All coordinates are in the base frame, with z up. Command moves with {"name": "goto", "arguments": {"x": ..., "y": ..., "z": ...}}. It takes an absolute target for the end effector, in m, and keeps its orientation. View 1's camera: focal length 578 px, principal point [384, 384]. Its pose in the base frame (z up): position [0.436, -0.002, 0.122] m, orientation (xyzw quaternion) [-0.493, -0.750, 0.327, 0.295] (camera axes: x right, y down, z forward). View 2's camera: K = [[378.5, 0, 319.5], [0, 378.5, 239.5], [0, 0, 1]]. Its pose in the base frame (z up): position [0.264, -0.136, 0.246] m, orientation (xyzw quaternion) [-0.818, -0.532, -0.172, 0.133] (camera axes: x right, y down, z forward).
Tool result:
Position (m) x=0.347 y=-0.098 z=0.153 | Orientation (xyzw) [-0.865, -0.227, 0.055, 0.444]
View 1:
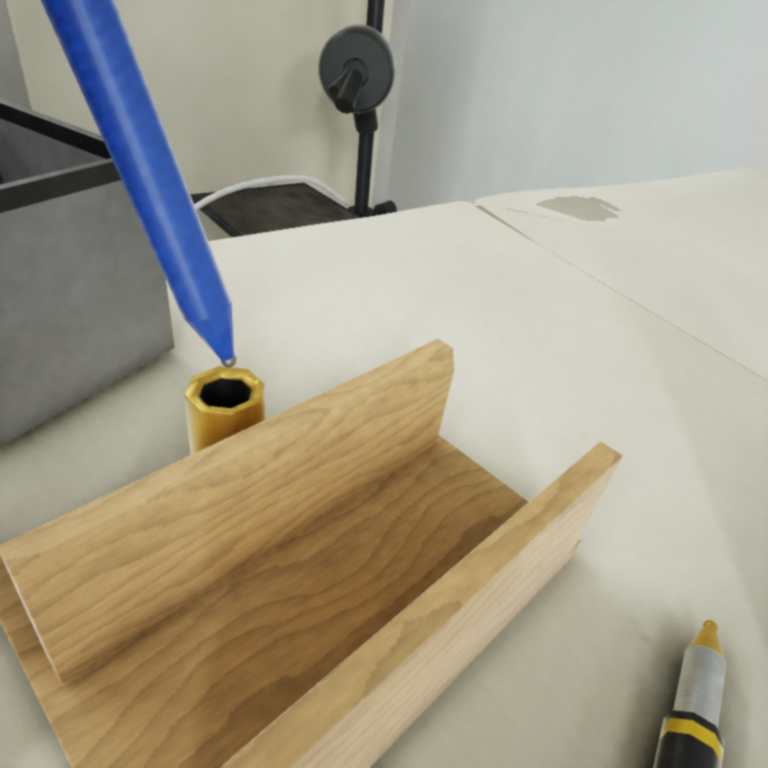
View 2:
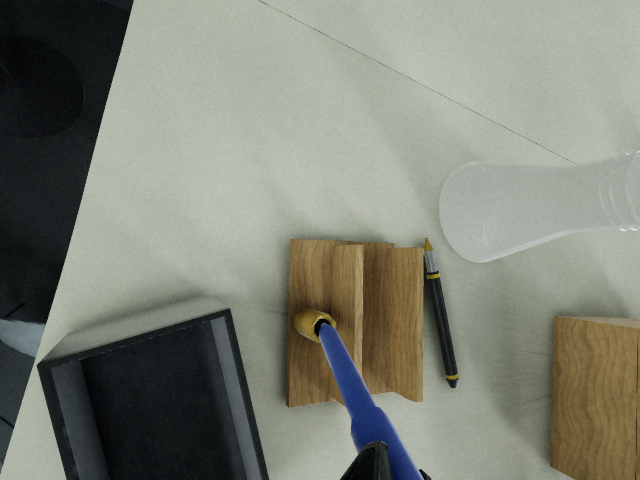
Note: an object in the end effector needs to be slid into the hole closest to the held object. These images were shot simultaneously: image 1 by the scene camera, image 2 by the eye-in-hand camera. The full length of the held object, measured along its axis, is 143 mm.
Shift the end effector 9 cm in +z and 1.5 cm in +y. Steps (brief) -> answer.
Now at x=0.347 y=-0.098 z=0.153
Move by x=0.000 y=0.015 z=0.090
x: 0.347 + 0.000 = 0.347
y: -0.098 + 0.015 = -0.083
z: 0.153 + 0.090 = 0.243
=> {"name": "goto", "arguments": {"x": 0.347, "y": -0.083, "z": 0.243}}
